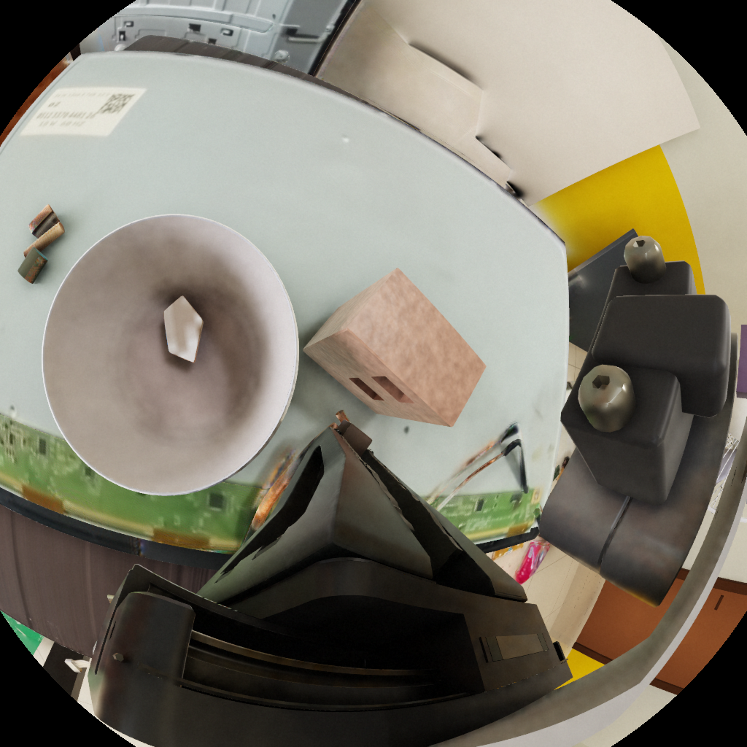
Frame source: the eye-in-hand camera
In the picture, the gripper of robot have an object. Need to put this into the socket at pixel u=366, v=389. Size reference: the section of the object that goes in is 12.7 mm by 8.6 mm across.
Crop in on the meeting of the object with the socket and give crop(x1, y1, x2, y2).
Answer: crop(280, 350, 420, 490)
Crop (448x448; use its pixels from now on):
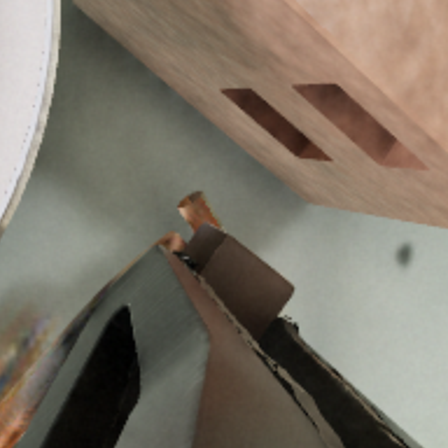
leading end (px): (251, 253)
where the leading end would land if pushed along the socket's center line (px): (323, 149)
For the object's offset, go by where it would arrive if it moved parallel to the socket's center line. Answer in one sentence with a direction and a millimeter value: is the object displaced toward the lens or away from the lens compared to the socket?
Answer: It is displaced 4.2 mm toward the lens.
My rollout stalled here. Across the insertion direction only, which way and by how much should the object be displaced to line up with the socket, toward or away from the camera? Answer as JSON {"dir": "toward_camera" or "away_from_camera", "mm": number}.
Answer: {"dir": "away_from_camera", "mm": 4.2}
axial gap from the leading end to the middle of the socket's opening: 16.3 mm
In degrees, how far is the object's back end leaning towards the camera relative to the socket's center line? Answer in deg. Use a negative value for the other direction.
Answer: -4.1
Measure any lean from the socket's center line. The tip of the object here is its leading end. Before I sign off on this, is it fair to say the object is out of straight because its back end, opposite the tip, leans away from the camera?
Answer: Yes
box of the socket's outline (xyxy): [218, 87, 335, 161]
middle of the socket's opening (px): (275, 124)
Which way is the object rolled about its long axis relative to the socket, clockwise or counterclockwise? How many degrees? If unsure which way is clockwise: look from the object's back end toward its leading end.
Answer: 2.7° clockwise
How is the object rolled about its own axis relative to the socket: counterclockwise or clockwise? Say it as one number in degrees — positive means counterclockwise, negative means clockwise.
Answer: -2.7
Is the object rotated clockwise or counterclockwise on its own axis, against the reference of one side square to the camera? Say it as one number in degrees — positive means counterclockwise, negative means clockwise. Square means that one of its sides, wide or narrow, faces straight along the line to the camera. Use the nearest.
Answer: -25.8
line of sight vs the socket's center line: 75.7°
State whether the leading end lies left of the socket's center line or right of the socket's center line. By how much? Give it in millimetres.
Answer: 7.0 mm right
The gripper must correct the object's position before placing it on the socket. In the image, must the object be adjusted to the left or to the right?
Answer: To the left
